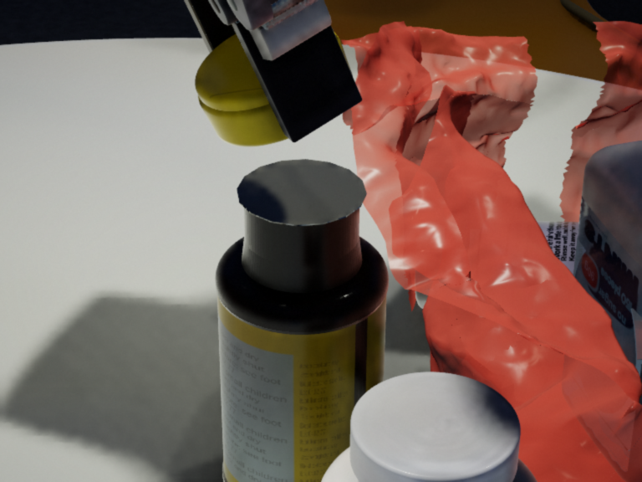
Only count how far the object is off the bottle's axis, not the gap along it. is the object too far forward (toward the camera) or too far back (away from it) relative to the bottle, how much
too far forward, 1.8 mm

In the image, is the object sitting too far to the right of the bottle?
No

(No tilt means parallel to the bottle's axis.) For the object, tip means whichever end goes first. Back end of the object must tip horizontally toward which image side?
Right

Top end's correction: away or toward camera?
away

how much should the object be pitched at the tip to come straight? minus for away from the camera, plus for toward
+3°
